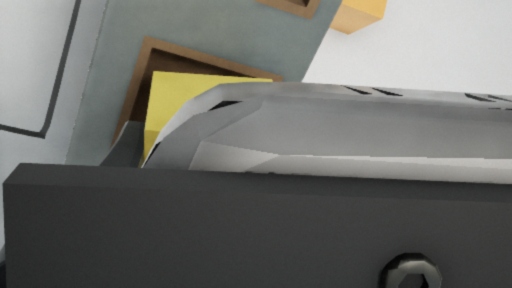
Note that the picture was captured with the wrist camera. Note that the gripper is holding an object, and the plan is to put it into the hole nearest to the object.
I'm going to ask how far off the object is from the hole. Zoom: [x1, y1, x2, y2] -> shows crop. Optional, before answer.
[60, 0, 340, 280]
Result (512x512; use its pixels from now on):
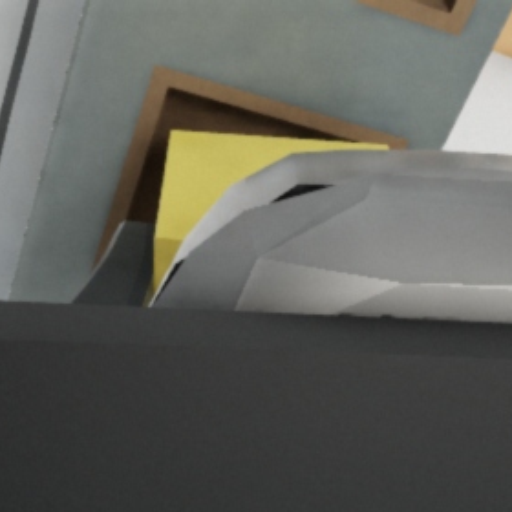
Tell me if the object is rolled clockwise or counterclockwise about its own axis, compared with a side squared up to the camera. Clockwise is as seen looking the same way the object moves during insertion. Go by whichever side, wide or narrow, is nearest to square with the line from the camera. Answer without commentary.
Clockwise
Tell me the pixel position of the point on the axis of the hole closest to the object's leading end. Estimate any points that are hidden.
[245, 249]
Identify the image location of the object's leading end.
[272, 232]
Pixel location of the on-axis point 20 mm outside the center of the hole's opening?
[246, 270]
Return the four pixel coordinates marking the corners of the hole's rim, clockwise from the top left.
[168, 86], [386, 150], [309, 314], [110, 267]
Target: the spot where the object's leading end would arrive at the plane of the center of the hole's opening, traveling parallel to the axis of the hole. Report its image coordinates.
[270, 194]
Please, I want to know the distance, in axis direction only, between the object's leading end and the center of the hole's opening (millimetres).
13 mm
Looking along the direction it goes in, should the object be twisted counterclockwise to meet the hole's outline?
No.
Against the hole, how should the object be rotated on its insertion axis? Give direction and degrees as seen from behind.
Clockwise 14°
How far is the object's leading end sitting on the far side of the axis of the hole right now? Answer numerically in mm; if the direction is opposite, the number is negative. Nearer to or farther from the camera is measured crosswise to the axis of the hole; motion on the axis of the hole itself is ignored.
-4
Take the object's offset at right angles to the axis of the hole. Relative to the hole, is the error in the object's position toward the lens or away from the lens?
Toward the lens
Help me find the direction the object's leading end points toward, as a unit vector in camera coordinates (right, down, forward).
[-0.09, -0.51, 0.86]
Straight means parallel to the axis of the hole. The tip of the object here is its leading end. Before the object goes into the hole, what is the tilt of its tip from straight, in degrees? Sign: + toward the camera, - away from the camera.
-7°
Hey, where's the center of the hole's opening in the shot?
[245, 210]
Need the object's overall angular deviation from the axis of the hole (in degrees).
7 deg
